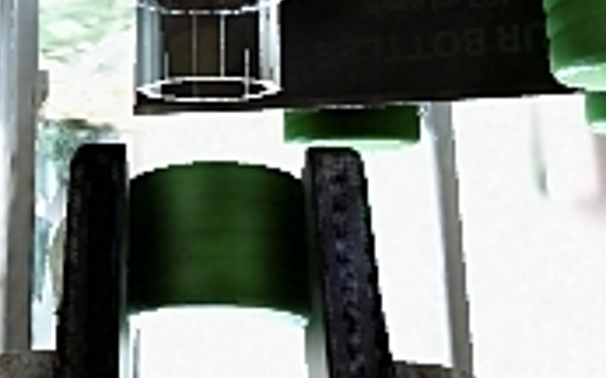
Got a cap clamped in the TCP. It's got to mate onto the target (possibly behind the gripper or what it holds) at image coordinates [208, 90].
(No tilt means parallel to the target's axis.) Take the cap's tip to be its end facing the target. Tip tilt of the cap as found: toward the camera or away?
As found, the tip is tilted 13° away from the camera.

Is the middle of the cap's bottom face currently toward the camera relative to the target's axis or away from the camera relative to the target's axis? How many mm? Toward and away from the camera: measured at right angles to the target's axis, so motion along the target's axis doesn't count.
Can't tell exactly from this view: probably between 8.0 mm toward and 5.0 mm away. A closer look or another angle would help.

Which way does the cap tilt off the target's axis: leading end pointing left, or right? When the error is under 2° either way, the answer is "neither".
neither
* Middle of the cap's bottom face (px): (215, 189)
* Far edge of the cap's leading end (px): (215, 214)
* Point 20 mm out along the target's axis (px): (212, 236)
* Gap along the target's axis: 13.6 mm
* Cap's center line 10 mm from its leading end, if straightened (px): (217, 264)
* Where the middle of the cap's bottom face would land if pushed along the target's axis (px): (212, 90)
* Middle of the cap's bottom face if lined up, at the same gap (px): (211, 188)
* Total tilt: 13°
